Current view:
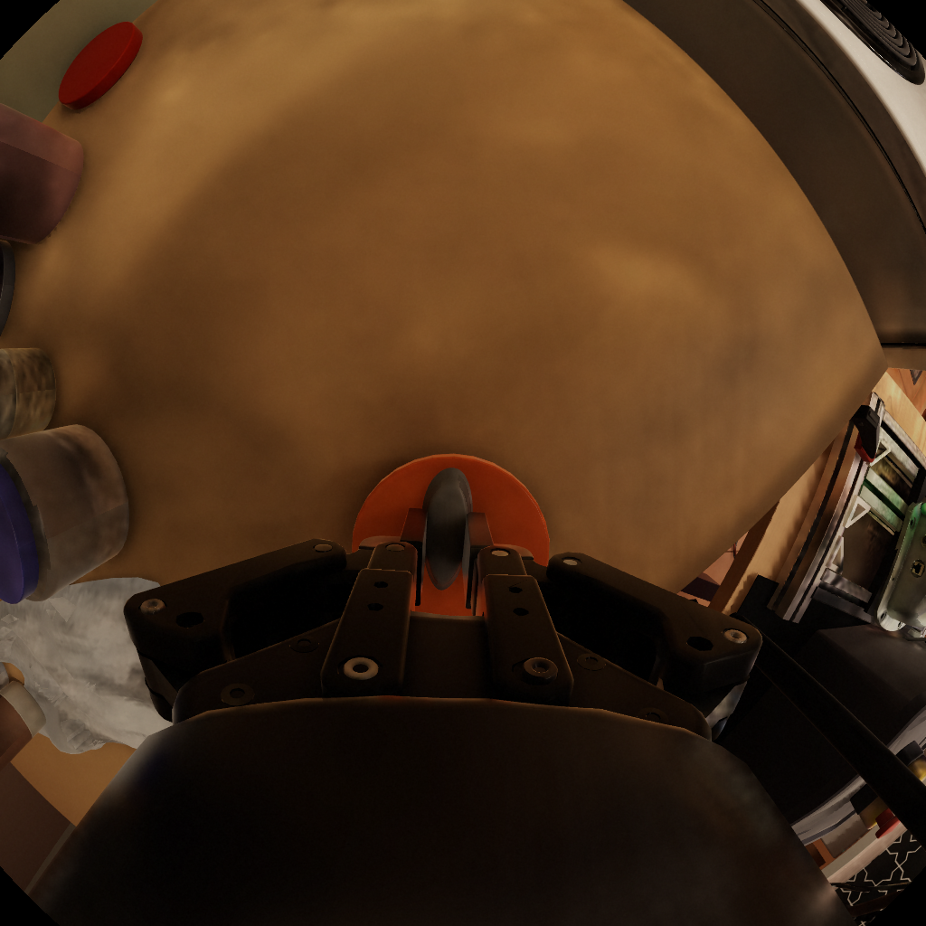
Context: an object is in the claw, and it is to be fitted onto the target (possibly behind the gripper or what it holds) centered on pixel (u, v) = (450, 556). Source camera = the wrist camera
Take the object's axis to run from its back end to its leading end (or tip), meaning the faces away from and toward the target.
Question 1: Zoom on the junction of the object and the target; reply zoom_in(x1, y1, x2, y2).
zoom_in(170, 270, 630, 730)
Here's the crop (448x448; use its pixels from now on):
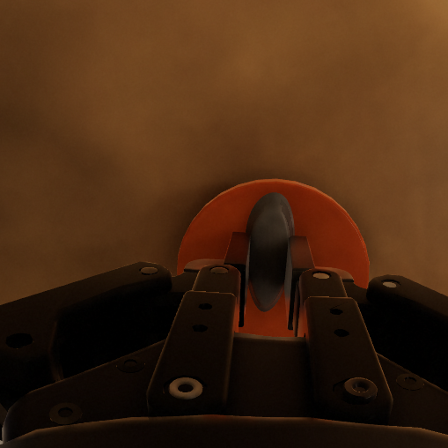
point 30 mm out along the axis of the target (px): (271, 316)
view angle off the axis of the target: 24.3°
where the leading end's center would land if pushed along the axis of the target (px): (269, 254)
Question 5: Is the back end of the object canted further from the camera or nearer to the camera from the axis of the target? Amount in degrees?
1.3° further
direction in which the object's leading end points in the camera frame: [-0.02, -0.22, 0.97]
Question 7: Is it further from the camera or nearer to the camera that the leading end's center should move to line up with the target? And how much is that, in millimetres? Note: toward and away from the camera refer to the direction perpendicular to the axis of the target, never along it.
10.3 mm further
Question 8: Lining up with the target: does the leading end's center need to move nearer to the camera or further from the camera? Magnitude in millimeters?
10.3 mm further
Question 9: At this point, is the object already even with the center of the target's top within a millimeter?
yes
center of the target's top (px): (272, 279)
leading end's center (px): (268, 255)
